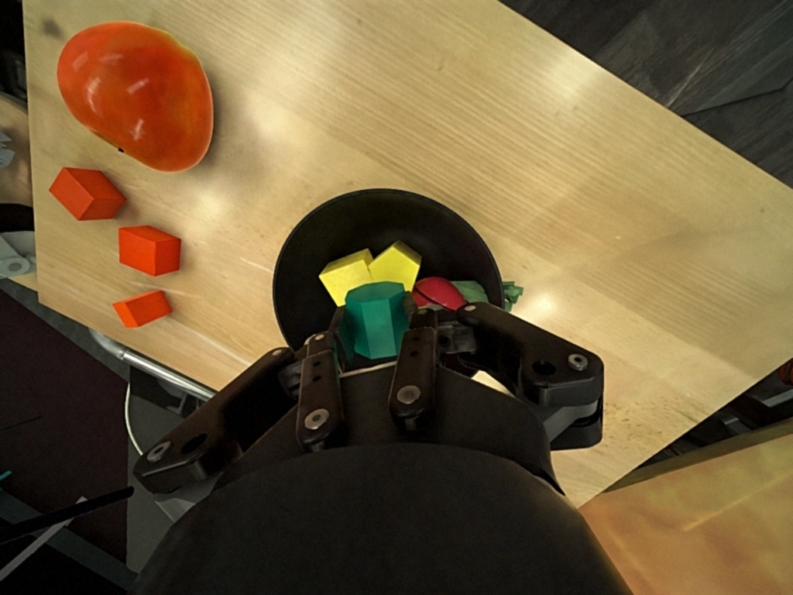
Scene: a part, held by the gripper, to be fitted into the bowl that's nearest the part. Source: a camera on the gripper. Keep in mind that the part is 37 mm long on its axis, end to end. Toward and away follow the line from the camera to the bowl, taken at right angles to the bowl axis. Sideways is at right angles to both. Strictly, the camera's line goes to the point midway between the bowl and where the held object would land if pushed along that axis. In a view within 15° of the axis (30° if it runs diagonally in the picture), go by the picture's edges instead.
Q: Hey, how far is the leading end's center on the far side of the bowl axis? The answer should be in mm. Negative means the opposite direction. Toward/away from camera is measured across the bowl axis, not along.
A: -5.7
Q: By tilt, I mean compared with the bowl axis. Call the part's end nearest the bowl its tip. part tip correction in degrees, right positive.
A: 9
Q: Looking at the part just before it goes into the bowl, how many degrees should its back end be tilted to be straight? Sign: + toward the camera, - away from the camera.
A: -5°
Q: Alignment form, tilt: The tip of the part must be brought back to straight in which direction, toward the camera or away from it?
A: The tip must be brought back 5° toward the camera.
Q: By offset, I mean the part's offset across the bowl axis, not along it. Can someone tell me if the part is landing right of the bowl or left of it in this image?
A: It's landing left of it.
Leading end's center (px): (379, 306)
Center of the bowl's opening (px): (382, 313)
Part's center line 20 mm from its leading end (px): (379, 318)
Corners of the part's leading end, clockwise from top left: (362, 283), (388, 280), (395, 328), (370, 331)
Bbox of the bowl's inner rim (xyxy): [276, 193, 499, 402]
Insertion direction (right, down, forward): [0.12, -0.35, 0.93]
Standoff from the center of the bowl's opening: 4.2 mm
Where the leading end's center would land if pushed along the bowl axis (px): (380, 304)
